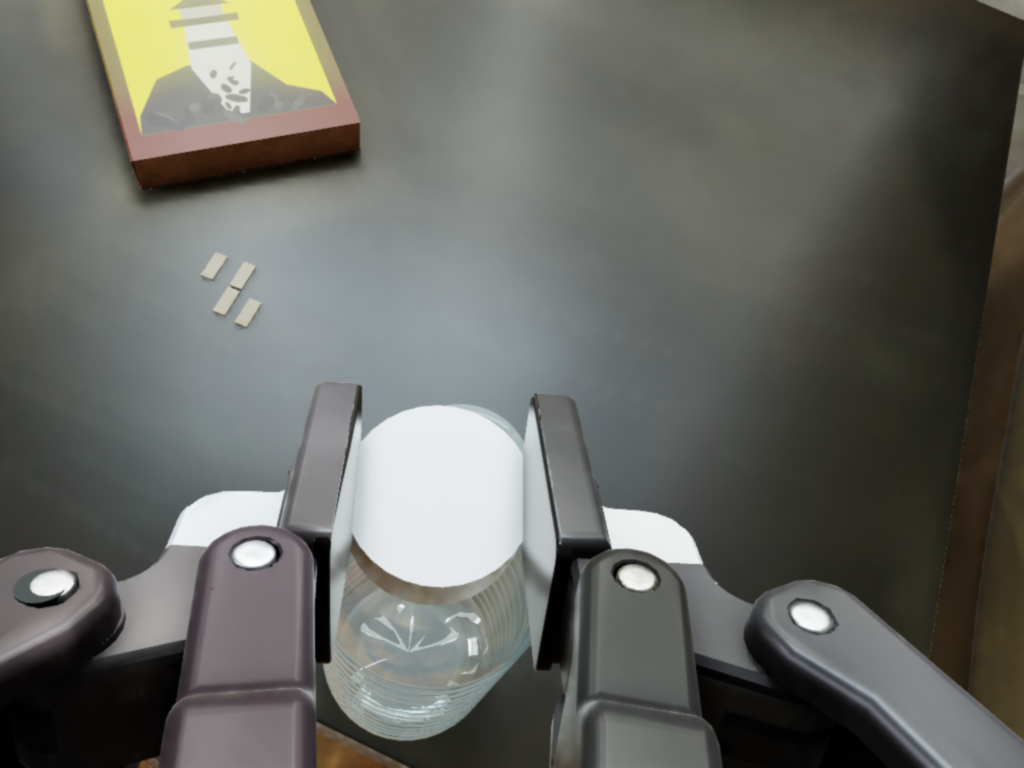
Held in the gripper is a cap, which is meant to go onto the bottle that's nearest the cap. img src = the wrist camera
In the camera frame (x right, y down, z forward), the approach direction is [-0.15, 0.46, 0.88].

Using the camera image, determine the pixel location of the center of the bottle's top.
(463, 465)
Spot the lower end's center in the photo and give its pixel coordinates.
(434, 516)
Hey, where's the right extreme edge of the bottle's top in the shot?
(530, 483)
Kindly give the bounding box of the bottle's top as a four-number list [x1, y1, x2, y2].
[393, 403, 531, 532]
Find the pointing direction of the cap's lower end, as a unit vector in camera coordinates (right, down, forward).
[-0.15, 0.45, 0.88]
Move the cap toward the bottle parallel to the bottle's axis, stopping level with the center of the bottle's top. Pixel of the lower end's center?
(430, 530)
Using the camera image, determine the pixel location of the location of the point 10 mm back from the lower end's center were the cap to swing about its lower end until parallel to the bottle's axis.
(439, 495)
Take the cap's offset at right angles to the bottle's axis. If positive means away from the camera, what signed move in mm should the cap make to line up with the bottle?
+13 mm
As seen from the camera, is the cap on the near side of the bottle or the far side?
near
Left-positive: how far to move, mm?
-3 mm
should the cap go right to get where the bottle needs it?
yes
